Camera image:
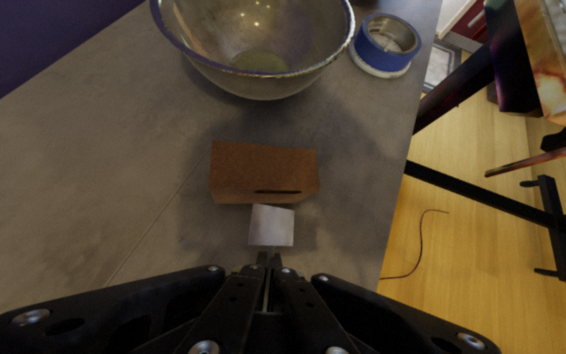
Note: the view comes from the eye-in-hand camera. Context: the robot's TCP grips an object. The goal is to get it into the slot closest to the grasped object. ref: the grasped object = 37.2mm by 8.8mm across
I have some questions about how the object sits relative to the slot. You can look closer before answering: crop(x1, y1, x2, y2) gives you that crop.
crop(180, 170, 350, 340)
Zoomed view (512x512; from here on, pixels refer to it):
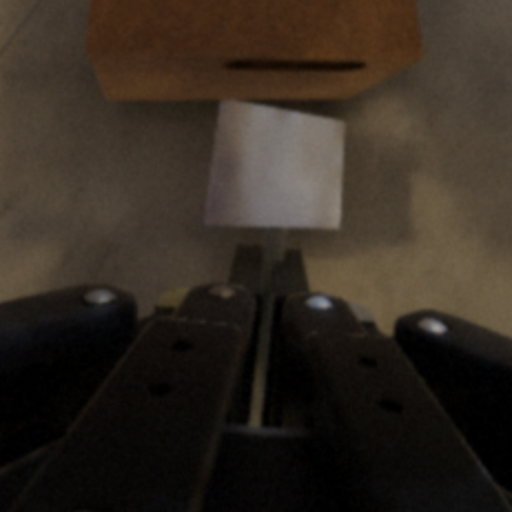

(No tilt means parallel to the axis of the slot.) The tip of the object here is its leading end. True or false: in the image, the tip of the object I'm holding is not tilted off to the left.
True

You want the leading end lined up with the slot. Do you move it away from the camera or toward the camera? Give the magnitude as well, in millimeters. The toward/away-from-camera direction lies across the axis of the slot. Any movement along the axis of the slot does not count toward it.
Can't tell exactly from this view: somewhere between 3 mm toward and 8 mm away. I'd look again from closer, or from another side.

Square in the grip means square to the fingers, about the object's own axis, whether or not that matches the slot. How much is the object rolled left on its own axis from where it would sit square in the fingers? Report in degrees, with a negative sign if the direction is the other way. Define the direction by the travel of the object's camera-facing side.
-34.5

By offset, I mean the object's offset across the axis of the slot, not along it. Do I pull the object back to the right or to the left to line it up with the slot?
right

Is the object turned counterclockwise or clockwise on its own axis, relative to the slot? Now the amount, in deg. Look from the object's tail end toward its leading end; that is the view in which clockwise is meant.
23.5 degrees clockwise

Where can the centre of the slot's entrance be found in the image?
(297, 65)

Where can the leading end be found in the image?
(286, 112)

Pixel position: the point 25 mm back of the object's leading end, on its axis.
(277, 219)

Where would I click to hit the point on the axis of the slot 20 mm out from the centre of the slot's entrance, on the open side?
(301, 144)

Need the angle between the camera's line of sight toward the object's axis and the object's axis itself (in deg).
82.0

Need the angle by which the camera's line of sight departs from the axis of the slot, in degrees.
76.4

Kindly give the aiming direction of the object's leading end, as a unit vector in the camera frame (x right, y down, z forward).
[0.07, -0.95, 0.31]

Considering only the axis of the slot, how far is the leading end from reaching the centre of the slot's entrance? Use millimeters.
12 mm

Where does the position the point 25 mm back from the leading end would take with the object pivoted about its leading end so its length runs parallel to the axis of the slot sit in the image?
(291, 219)

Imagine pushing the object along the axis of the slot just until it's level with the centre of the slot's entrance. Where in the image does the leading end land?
(284, 66)

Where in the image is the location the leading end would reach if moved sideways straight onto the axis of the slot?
(299, 112)

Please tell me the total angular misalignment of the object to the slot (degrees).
7.5
